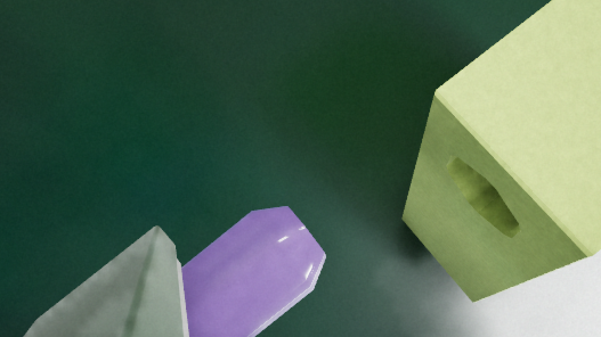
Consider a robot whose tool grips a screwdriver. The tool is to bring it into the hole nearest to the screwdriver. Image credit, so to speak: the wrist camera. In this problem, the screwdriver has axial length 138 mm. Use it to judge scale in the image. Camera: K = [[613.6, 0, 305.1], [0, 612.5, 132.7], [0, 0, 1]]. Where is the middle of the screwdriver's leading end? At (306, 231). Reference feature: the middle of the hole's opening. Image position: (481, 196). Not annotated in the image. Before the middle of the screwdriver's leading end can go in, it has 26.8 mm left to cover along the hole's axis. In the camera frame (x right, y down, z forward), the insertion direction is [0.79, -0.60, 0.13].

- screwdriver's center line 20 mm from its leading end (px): (207, 310)
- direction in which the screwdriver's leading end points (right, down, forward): [0.78, -0.61, 0.14]
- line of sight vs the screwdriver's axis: 88°
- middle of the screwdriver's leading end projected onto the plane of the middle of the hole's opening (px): (432, 132)
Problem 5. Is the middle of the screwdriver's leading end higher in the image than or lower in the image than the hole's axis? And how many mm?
higher, 13.3 mm
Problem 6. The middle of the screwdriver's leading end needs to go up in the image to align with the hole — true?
no
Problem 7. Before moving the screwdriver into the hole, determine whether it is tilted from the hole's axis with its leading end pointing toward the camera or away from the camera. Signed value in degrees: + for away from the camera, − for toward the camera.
1
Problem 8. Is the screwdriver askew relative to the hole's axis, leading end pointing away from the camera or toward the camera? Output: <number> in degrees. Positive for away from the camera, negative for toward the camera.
1
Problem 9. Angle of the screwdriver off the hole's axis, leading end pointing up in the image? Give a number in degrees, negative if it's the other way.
1
